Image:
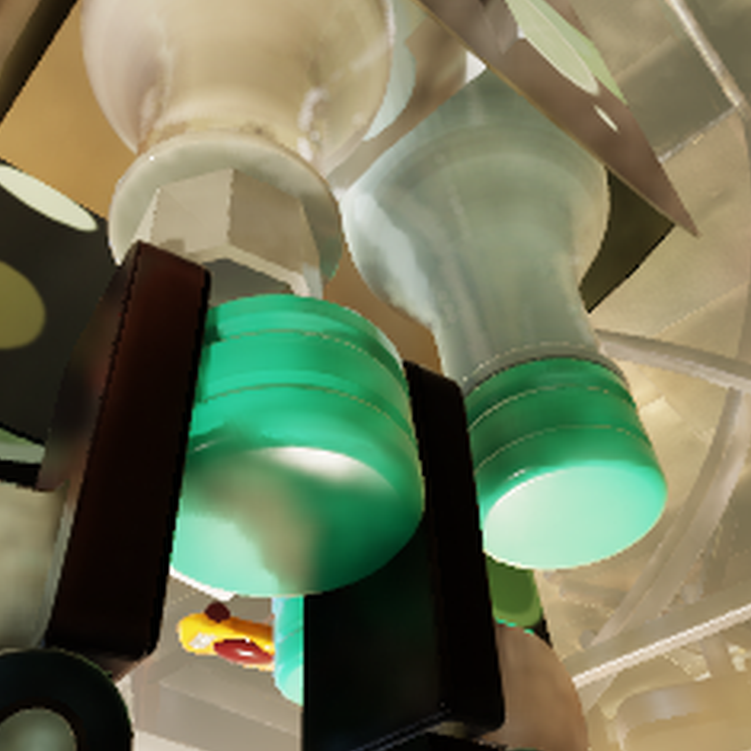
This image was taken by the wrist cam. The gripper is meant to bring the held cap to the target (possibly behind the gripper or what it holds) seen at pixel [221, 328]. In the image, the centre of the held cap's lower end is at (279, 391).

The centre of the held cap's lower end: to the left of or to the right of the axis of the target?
right

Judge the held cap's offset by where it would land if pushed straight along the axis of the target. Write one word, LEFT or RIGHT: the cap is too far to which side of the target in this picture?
RIGHT

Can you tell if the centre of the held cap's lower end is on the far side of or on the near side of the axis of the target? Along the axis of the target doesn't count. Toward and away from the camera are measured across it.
far side

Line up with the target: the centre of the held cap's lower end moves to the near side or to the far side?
near side

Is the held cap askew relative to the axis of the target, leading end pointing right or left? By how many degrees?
1 degree left
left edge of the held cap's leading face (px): (149, 388)
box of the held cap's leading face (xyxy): [149, 291, 404, 471]
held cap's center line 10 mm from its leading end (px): (280, 468)
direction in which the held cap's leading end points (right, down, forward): [-0.06, -0.70, 0.72]
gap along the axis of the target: 3.8 mm
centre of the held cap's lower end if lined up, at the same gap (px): (219, 355)
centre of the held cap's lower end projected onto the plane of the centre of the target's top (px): (278, 364)
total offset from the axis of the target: 7.6 mm
